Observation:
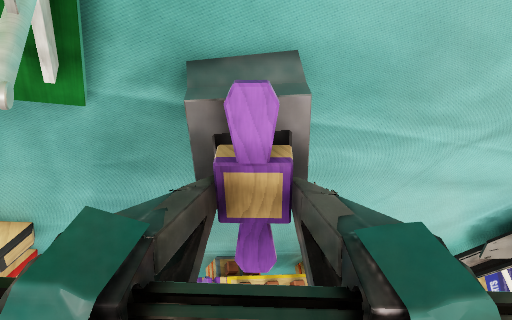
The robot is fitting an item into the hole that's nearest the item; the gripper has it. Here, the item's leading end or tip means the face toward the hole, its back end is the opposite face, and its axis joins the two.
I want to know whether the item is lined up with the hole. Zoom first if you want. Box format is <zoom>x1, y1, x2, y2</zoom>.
<zoom>180, 90, 330, 240</zoom>
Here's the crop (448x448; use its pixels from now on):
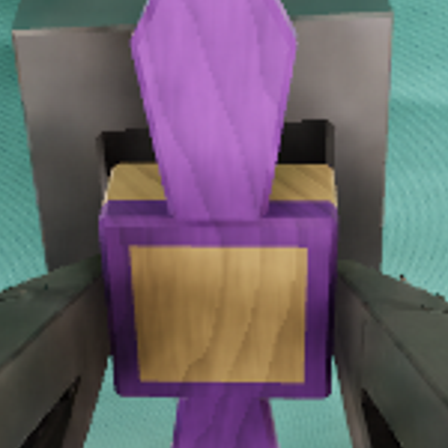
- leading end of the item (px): (224, 251)
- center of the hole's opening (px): (219, 226)
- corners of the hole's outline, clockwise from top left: (95, 131), (335, 119), (331, 311), (116, 322)
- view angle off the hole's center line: 33°
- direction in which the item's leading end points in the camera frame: [0.04, -0.54, 0.84]
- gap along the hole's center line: 6.9 mm
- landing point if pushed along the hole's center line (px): (222, 226)
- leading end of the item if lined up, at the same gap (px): (221, 251)
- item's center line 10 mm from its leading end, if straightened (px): (227, 291)
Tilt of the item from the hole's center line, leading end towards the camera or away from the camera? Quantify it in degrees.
1° towards
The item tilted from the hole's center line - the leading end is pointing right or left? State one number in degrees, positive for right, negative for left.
5
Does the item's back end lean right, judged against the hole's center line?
no
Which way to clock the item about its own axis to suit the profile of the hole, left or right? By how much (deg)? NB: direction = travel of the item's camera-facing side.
1° left
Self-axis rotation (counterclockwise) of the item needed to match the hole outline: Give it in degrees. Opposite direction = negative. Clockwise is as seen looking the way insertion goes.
1
